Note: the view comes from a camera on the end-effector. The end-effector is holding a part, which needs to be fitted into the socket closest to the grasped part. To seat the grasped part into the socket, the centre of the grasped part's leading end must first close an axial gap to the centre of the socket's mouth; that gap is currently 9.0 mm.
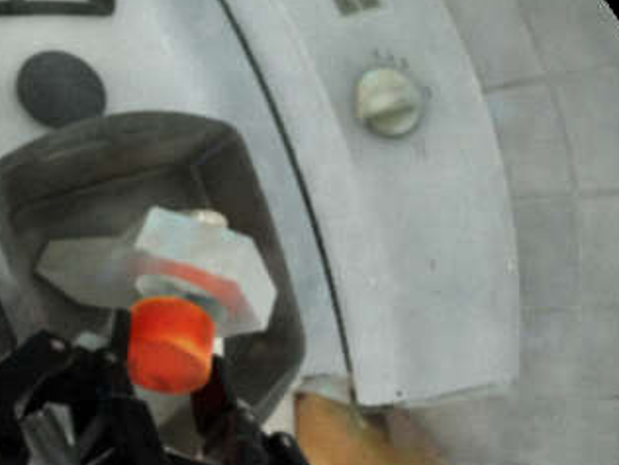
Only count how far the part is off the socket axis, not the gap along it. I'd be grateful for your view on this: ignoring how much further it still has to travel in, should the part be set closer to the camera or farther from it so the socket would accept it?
closer
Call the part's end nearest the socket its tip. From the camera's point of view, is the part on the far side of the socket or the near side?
The far side
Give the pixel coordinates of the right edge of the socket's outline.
(226, 319)
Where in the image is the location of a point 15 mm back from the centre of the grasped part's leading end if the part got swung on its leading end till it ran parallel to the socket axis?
(159, 355)
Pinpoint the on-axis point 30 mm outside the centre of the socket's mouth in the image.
(156, 361)
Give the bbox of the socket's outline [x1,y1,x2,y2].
[136, 274, 227, 323]
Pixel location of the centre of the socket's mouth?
(181, 300)
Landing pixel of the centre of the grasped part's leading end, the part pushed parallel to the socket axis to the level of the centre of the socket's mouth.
(177, 310)
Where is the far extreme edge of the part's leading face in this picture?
(163, 351)
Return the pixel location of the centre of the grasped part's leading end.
(170, 327)
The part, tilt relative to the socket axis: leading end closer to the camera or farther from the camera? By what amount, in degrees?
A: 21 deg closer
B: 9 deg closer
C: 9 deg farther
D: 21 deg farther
D
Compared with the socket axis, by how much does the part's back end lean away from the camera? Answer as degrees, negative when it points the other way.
-21
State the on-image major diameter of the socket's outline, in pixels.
98
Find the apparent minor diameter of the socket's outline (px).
36
